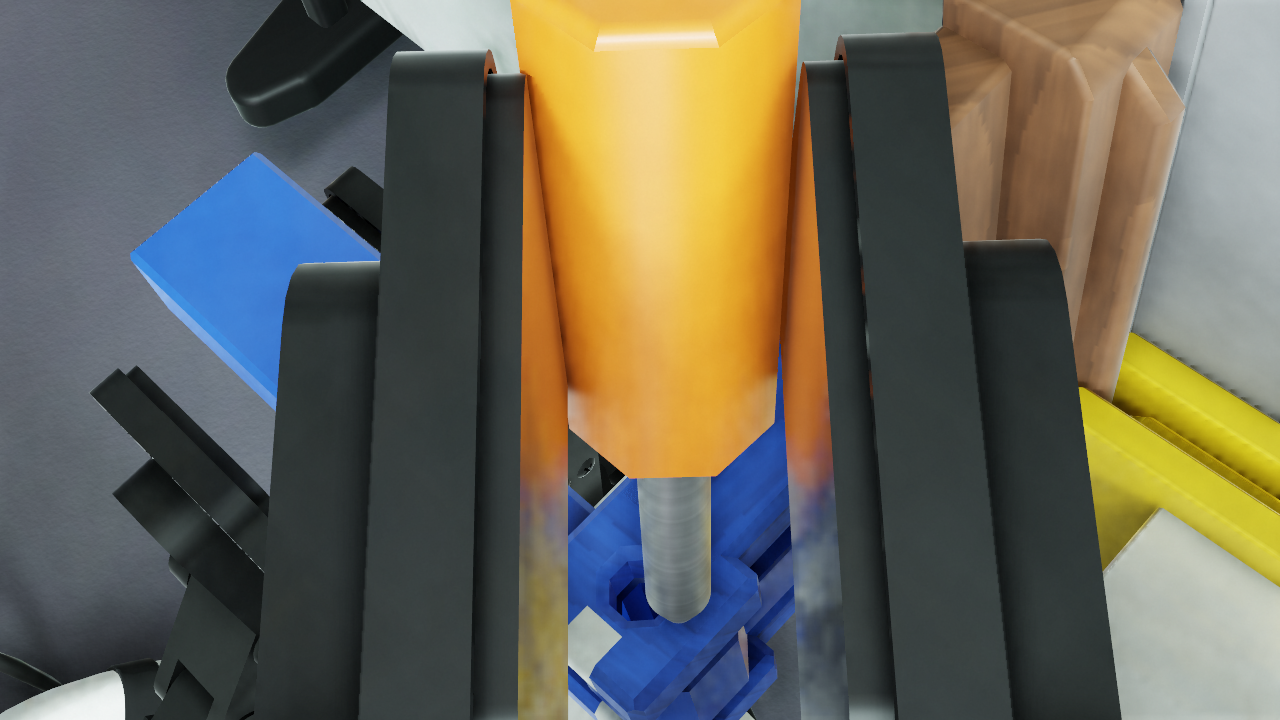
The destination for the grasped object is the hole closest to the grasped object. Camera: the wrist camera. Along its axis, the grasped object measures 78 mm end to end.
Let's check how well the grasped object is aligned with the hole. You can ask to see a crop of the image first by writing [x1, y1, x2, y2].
[540, 390, 870, 720]
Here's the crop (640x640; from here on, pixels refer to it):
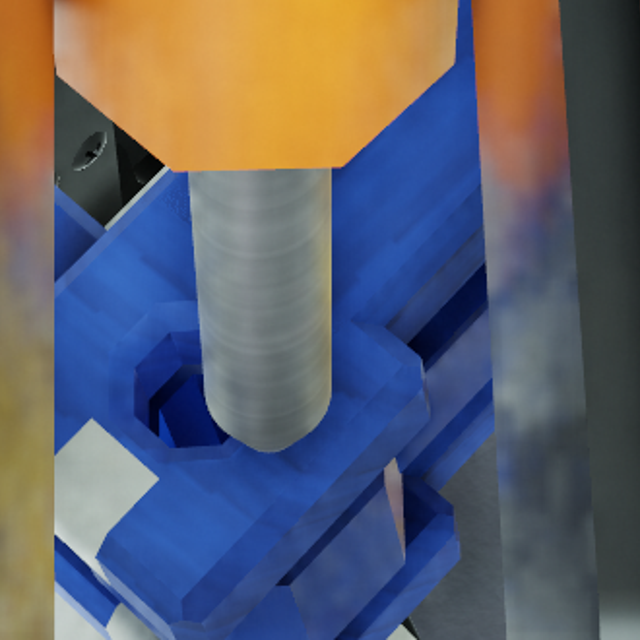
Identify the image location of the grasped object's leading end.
(269, 426)
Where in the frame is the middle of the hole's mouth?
(191, 379)
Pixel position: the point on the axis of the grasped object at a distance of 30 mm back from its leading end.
(256, 90)
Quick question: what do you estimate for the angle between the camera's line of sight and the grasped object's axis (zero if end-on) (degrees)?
26.3 degrees
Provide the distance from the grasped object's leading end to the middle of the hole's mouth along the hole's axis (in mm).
8 mm
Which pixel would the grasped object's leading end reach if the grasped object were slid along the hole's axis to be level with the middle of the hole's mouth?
(288, 484)
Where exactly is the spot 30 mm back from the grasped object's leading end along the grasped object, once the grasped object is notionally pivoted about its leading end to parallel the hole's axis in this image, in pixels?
(178, 154)
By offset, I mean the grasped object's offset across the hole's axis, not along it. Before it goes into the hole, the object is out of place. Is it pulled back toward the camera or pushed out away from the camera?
Pulled back
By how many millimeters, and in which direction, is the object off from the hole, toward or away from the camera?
7 mm toward the camera
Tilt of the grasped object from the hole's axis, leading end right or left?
left
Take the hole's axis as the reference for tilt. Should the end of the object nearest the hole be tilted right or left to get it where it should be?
right
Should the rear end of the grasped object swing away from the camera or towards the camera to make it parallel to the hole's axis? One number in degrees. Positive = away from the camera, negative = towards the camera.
-3.2
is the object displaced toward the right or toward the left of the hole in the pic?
toward the right
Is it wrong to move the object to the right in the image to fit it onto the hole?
Yes
